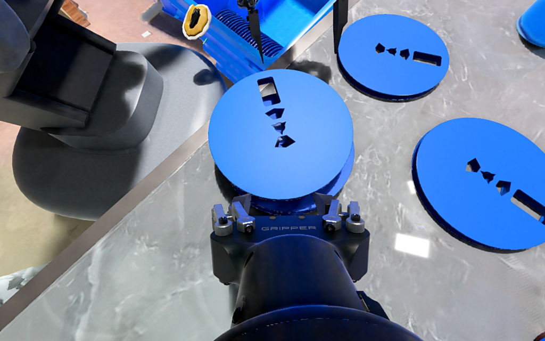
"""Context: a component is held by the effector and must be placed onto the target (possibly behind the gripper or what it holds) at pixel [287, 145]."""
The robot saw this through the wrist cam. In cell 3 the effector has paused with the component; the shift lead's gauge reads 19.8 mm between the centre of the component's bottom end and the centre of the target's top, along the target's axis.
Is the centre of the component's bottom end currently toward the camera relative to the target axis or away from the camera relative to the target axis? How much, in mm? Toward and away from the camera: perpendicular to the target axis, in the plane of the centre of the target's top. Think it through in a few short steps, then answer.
Bottom at (279, 131), target at (287, 145)
Gap along the axis ≈ 19.8 mm
Pushed straight on, it lands at (279, 139)
Its miss has a component of 6.6 px away from the camera
Scale that way ≈ 0.66 px/mm
Offset = 6.6 / 0.66 = 10.0 mm
Answer: Away, 10.0 mm

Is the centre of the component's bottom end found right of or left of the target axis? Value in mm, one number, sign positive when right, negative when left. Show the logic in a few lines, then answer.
Bottom at (279, 131), target at (287, 145)
Gap along the axis ≈ 19.8 mm
Pushed straight on, it lands at (279, 139)
Its miss has a component of 8.2 px left
Scale that way ≈ 0.73 px/mm
Offset = 8.2 / 0.73 = 11.2 mm
Answer: -11.2
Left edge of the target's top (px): (223, 143)
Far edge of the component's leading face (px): (282, 75)
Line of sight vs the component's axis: 28 degrees
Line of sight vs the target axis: 26 degrees
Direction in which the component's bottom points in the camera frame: [0.04, 0.29, 0.95]
